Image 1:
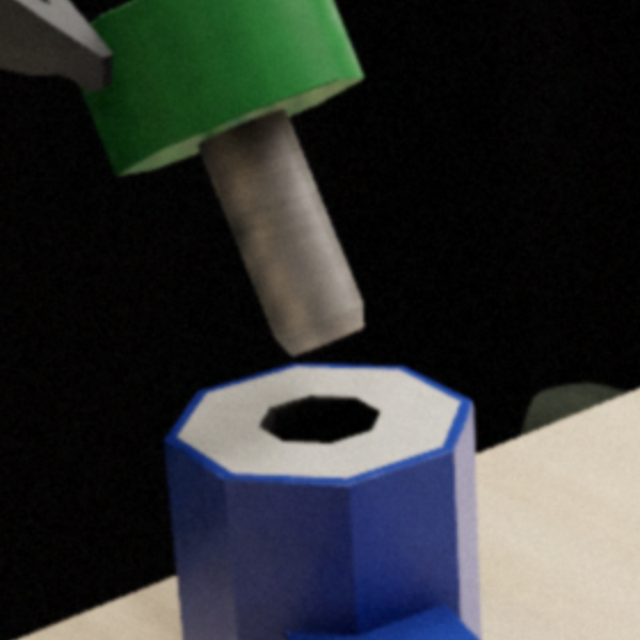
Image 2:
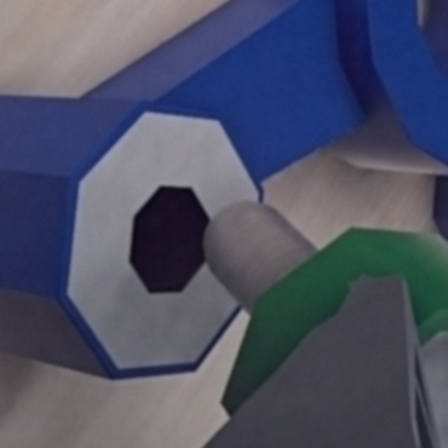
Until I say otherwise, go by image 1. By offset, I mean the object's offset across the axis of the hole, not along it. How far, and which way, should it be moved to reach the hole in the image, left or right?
2 mm left
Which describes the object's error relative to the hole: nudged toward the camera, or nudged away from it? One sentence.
It's nudged toward the camera.
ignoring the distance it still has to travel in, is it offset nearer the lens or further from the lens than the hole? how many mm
nearer the lens, 2 mm
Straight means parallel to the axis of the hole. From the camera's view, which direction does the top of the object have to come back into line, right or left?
Right
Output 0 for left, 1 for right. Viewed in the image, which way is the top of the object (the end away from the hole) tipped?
0
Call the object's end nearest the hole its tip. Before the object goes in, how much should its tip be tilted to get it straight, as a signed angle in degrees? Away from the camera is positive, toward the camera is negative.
+19.4°
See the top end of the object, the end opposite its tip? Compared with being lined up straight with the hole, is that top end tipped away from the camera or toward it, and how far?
Away from the camera, 19.4 degrees.
